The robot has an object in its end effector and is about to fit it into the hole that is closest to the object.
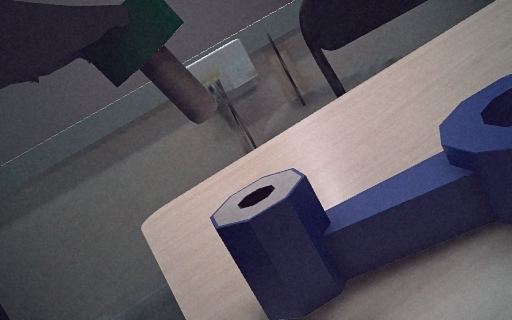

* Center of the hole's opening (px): [256, 196]
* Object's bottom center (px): [208, 115]
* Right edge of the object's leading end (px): [219, 104]
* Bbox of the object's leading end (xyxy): [197, 104, 219, 125]
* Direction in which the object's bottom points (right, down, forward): [0.66, 0.68, 0.31]
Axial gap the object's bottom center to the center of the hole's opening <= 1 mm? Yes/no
No
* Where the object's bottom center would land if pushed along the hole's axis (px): [253, 195]
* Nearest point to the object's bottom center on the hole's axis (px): [210, 115]
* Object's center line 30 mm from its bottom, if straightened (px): [164, 36]
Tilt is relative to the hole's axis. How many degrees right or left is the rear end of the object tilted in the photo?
15° left.
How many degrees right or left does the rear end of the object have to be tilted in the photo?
15° right.
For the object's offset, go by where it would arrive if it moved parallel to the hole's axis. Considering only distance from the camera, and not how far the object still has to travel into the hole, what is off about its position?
It is too far from the camera
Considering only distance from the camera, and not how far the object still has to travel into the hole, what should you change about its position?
Move it closer to the camera
